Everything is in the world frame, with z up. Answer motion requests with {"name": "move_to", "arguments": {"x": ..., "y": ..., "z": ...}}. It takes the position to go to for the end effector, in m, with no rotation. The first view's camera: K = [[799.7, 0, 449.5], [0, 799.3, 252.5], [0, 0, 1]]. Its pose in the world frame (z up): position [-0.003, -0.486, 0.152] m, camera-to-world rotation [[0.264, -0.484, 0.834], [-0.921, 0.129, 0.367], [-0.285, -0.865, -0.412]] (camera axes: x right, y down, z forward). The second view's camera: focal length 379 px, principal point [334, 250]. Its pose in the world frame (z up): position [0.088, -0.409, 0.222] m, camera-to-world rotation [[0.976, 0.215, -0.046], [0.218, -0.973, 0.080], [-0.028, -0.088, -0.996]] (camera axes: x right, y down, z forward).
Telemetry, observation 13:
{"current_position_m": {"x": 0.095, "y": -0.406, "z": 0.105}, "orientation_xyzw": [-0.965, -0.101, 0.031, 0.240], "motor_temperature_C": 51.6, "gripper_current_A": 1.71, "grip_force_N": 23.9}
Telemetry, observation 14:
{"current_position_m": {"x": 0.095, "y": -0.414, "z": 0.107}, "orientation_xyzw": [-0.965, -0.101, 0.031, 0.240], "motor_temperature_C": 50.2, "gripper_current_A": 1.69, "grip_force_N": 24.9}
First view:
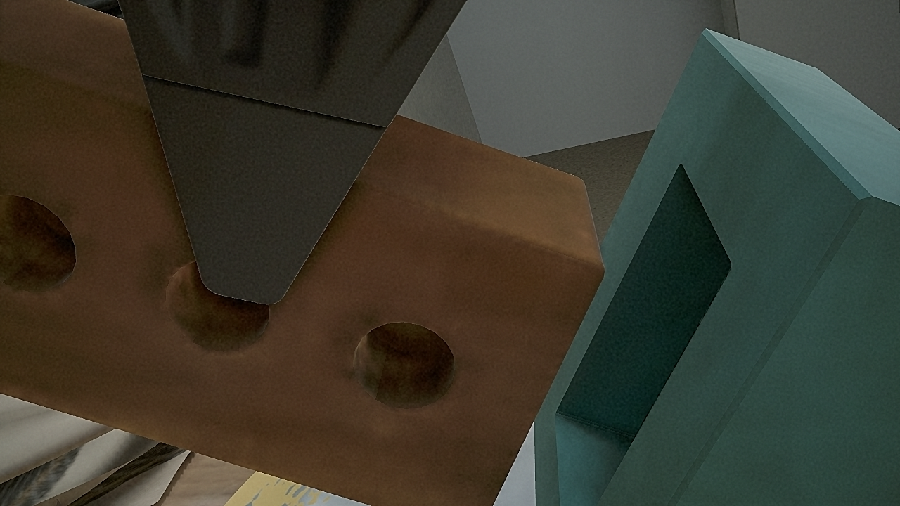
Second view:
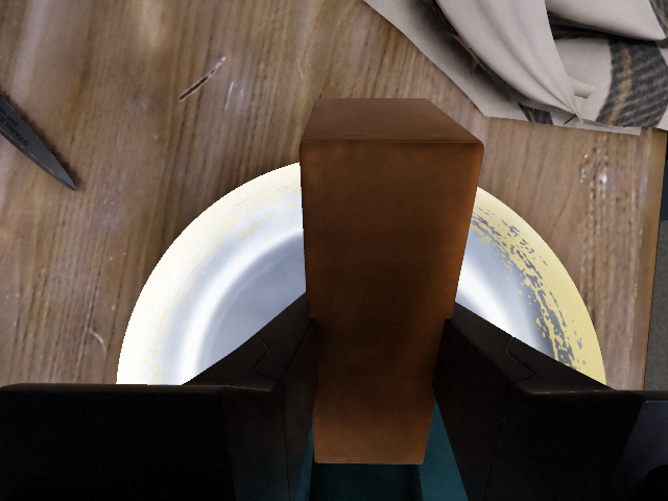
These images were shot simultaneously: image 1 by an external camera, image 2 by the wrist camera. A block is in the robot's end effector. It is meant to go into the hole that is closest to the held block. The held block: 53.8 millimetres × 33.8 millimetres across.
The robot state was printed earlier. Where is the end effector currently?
{"x": 0.095, "y": -0.414, "z": 0.107}

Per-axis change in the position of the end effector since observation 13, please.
{"x": 0.000, "y": -0.008, "z": 0.002}
